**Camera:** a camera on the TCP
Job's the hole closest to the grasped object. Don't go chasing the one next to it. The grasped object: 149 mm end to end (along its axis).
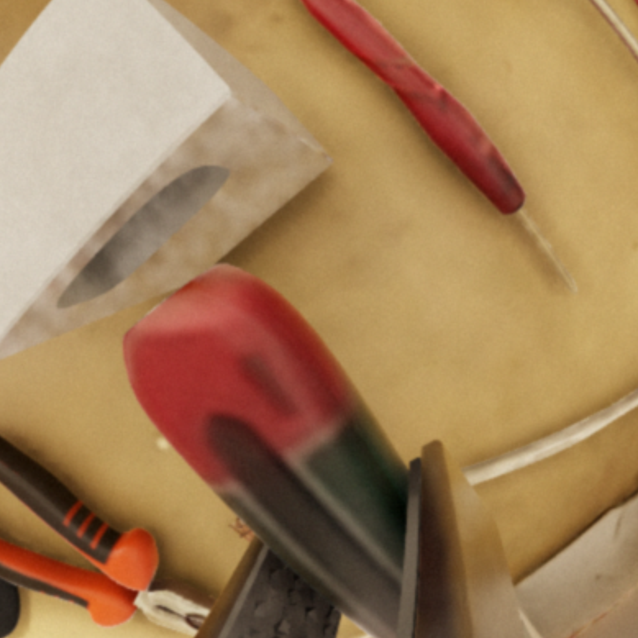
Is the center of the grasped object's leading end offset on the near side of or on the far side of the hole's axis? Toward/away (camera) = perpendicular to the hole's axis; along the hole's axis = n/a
far side
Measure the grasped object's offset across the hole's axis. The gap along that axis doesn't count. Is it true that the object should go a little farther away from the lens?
No
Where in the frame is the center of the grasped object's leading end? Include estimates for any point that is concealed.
(169, 298)
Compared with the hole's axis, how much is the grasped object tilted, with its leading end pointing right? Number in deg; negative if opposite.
-0.4
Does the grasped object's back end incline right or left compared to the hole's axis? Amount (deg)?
0.4 degrees right
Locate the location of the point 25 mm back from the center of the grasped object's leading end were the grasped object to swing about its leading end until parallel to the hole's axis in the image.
(265, 421)
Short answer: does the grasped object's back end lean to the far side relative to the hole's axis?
yes
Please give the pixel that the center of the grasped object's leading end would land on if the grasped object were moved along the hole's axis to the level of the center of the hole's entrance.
(135, 251)
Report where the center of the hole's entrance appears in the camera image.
(141, 240)
